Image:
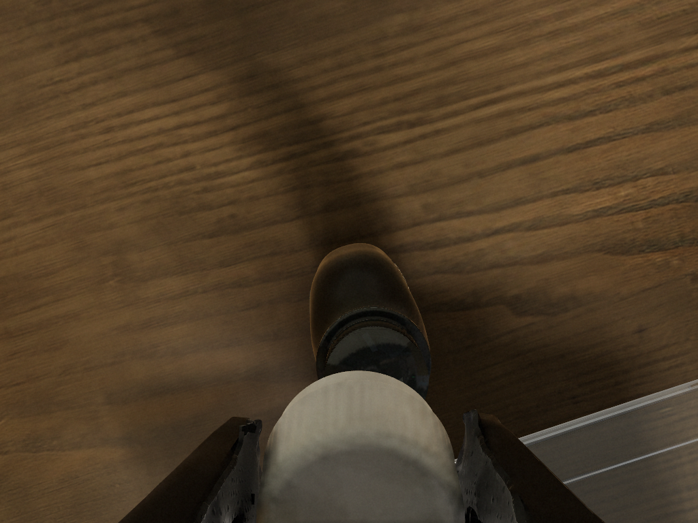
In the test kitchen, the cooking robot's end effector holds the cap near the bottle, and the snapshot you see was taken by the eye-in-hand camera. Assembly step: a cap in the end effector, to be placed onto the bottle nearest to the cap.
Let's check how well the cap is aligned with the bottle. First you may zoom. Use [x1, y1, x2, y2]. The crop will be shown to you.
[190, 193, 520, 523]
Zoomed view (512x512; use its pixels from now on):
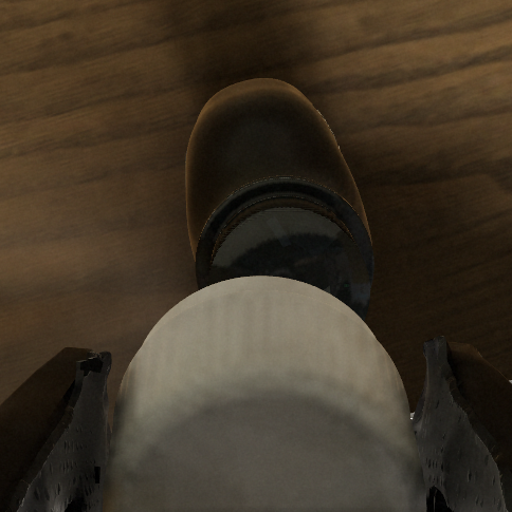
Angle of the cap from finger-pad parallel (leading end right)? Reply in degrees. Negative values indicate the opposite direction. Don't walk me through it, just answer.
-1
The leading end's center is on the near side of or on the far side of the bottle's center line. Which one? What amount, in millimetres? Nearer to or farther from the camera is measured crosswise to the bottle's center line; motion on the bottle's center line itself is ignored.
1.6 mm to the far side
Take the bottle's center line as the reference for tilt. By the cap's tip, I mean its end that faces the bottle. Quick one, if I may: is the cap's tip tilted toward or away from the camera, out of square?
Toward
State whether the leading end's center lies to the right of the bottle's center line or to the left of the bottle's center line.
Left
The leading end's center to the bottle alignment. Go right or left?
Right
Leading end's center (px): [260, 395]
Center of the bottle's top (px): [288, 292]
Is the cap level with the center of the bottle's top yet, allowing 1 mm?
No
